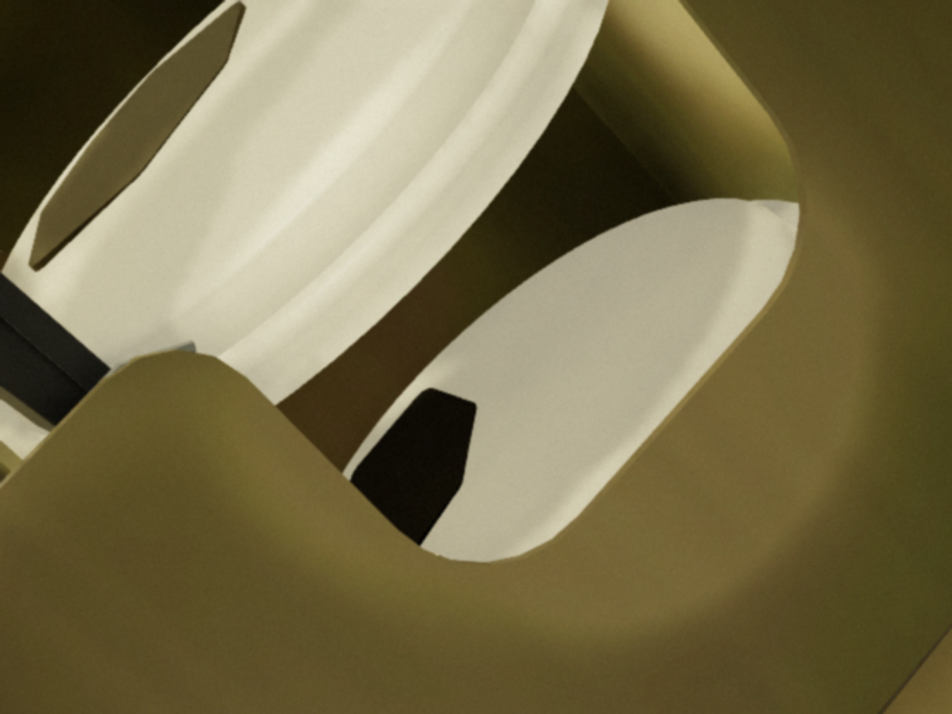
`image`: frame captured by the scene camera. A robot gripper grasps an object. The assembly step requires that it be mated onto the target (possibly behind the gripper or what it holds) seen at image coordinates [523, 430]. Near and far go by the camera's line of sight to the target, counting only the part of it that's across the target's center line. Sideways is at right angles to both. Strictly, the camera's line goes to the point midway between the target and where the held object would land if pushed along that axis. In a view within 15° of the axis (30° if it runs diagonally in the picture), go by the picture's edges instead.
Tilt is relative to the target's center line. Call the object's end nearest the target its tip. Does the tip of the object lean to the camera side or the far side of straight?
It leans to the far side, by 5°.
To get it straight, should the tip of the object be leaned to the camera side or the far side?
Lean it 5° to the camera side.
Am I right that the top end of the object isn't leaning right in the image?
Yes
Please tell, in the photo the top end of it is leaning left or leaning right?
left
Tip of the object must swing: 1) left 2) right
1
